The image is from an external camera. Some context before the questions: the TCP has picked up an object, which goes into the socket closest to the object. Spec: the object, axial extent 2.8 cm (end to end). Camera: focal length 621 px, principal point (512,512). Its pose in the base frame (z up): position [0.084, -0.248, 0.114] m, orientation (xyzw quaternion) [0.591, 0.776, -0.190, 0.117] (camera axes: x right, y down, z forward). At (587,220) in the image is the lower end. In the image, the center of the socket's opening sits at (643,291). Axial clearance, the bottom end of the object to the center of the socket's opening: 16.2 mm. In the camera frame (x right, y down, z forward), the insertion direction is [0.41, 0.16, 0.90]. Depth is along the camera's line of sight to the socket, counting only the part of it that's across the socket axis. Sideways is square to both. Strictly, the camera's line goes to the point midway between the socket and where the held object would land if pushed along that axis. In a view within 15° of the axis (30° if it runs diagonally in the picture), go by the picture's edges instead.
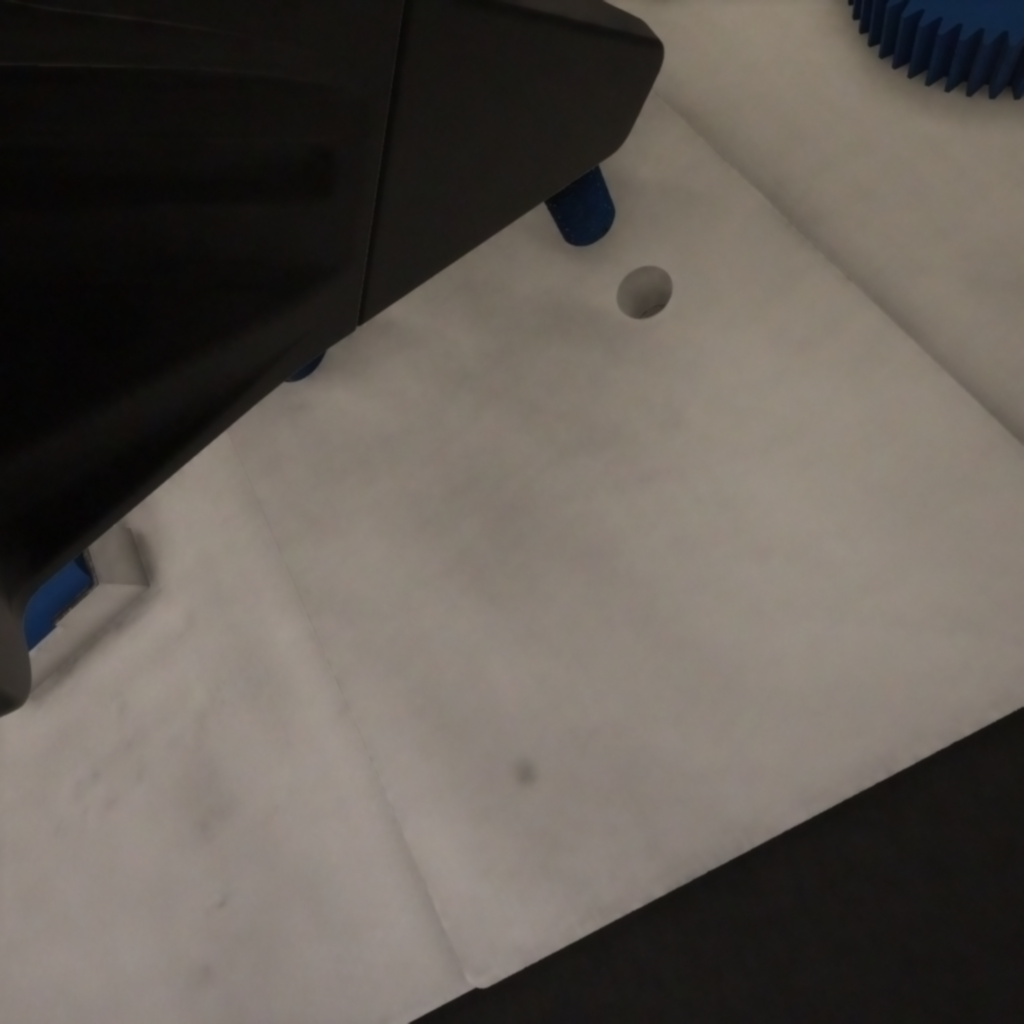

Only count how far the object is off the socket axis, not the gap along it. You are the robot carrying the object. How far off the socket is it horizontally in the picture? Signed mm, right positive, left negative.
-2.8 mm
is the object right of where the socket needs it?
no
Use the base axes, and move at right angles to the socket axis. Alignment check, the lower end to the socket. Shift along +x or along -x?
+x
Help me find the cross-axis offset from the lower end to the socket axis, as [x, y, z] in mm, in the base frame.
[2.1, 5.2, 0.0]
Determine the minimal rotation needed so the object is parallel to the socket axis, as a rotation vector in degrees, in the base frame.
[0, 2, 0]
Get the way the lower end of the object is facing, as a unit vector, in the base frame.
[0.04, 0.00, -1.00]
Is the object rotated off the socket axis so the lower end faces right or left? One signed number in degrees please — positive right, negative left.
-2
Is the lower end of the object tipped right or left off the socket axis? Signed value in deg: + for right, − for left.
-2
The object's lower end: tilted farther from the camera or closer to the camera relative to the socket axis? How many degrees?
2 degrees closer
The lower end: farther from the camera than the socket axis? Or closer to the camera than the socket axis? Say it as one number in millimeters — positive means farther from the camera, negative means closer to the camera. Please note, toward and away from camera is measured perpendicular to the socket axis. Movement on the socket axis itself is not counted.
4.9
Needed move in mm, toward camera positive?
4.9 mm
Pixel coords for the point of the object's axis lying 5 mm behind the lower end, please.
(577,197)
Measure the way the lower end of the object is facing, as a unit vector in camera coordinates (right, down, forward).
[0.39, 0.19, 0.90]
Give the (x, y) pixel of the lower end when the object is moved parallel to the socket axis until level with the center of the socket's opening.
(616,277)
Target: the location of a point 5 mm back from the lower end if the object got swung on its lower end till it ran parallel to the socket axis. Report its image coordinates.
(576,199)
